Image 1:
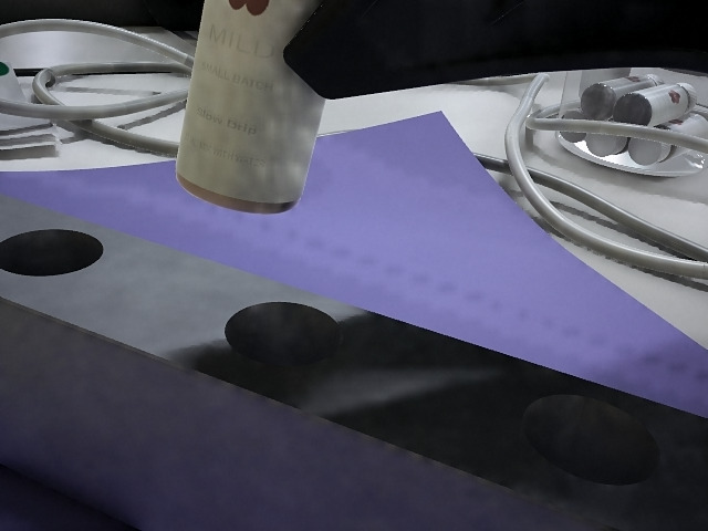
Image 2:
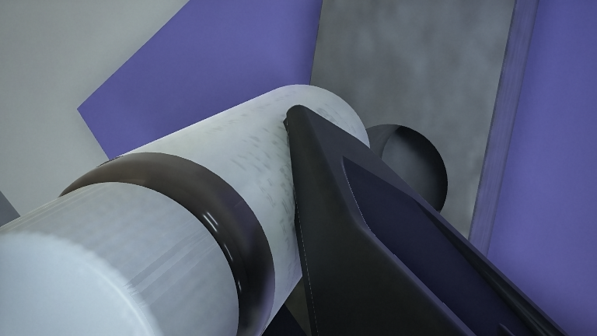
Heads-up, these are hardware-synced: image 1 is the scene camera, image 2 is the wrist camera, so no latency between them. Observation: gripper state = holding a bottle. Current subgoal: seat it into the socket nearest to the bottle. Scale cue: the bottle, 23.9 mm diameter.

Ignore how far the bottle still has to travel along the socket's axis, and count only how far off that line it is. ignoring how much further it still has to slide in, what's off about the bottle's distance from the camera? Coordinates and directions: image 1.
it's too close

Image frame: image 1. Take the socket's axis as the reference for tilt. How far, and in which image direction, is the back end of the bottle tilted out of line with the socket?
9° to the right

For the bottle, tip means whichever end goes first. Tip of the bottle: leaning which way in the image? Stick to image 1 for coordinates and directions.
Left

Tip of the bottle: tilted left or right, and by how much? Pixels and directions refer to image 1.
Left by 9°

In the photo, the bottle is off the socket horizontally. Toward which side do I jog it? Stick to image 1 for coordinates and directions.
The right side

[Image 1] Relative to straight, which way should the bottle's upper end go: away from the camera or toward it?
Its upper end should go toward the camera.

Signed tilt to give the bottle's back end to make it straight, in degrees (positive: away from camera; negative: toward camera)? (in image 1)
-4°
